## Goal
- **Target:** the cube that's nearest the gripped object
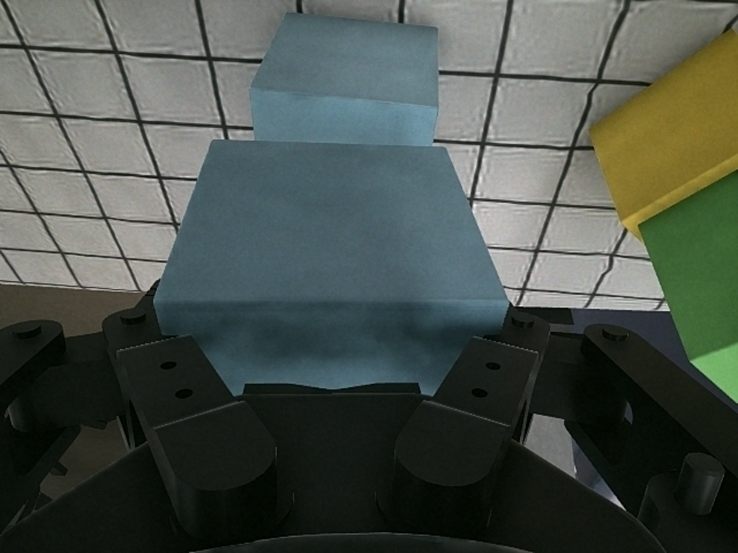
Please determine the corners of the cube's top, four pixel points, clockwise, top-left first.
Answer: (246, 88), (439, 107), (415, 245), (263, 230)
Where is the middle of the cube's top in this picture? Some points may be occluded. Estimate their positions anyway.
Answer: (340, 176)
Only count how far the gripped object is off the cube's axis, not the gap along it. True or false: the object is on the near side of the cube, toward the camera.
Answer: True
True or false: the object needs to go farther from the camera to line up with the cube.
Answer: True
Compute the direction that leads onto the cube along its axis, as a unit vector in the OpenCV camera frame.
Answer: [0.09, -0.74, 0.67]
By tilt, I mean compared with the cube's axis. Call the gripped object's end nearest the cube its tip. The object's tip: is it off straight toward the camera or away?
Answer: Away, by 9.5°.
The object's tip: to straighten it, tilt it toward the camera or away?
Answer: Toward, by 9.5°.
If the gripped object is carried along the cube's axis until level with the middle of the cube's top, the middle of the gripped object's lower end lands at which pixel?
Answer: (346, 155)
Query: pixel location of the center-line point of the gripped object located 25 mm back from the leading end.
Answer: (329, 287)
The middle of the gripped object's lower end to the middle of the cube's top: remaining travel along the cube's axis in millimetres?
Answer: 49 mm
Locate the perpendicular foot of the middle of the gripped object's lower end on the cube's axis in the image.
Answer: (323, 260)
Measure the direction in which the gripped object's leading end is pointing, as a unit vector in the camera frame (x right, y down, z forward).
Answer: [-0.07, -0.64, 0.77]
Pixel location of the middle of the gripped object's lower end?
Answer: (328, 238)
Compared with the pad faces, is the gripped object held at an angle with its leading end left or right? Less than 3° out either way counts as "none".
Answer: none
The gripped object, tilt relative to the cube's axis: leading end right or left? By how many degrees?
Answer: left, 7.4°
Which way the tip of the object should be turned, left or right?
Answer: It should be turned to the right.
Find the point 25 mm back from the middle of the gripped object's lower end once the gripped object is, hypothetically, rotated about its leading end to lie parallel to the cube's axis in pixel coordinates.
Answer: (317, 294)
